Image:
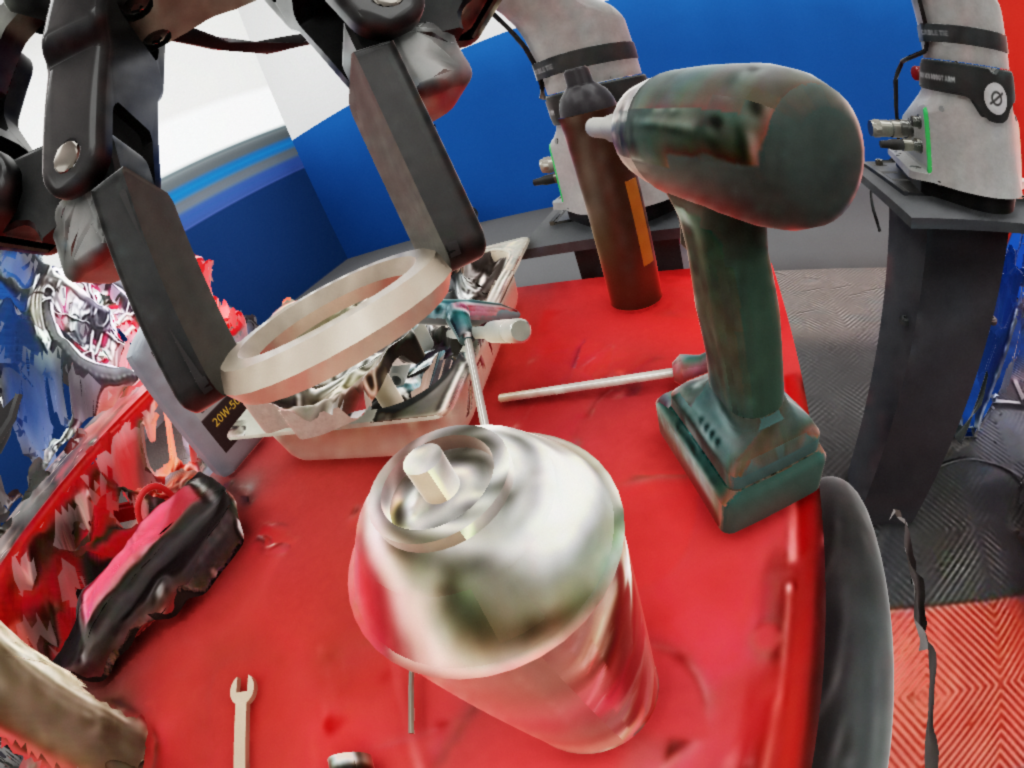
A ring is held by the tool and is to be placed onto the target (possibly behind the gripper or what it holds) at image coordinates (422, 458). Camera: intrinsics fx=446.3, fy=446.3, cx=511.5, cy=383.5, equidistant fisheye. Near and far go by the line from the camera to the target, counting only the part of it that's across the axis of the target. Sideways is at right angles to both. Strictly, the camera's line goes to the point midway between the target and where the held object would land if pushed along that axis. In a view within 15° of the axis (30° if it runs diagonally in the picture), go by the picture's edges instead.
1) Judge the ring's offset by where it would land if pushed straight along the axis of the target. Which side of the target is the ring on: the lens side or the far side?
the far side
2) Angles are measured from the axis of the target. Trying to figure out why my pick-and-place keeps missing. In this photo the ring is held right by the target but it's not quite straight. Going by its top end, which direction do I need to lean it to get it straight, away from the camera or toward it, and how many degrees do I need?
Toward the camera, 4.3°
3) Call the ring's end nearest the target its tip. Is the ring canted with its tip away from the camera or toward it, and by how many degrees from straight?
Tip toward the camera, 4.3°
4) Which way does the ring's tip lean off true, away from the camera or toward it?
Toward
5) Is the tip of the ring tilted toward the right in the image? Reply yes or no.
no
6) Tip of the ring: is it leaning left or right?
Left.
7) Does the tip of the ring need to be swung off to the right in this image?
Yes.
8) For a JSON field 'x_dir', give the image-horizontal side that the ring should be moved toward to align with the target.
right
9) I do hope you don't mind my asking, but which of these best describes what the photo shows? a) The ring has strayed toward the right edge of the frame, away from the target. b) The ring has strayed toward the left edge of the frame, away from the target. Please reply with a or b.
b
